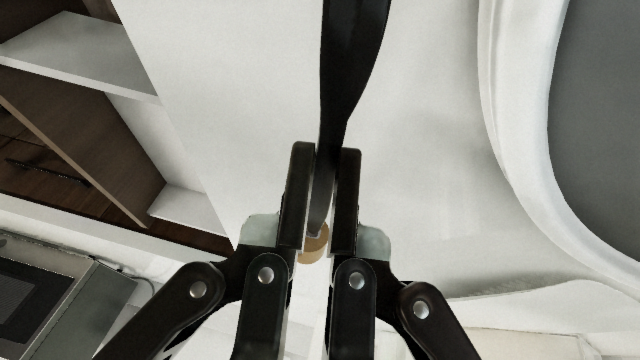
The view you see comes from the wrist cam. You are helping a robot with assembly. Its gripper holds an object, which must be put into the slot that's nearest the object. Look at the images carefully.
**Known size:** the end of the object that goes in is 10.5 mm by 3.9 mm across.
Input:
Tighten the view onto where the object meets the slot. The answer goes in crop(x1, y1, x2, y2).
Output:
crop(270, 180, 370, 280)
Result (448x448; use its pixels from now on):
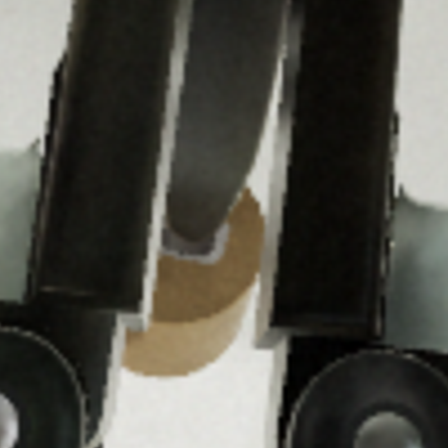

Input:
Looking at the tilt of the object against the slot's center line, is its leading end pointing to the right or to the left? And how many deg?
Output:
1.0° right

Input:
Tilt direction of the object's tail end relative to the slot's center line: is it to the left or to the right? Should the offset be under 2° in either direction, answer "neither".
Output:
neither
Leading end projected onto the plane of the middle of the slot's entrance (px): (192, 237)
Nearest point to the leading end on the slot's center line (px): (174, 227)
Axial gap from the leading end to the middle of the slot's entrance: 1.6 mm

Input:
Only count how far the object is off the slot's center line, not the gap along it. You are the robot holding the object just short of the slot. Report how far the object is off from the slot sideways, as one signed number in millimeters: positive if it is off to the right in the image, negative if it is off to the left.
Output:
+2.8 mm

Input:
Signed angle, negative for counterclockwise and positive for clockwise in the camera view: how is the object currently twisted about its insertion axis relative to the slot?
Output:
-18.2°

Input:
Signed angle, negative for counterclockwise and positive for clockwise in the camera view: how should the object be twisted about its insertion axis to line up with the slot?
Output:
18.2°
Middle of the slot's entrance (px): (173, 232)
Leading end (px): (193, 233)

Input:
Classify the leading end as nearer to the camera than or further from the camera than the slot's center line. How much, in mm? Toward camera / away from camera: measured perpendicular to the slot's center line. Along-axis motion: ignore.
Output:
0.3 mm nearer
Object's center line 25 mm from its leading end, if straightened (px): (208, 155)
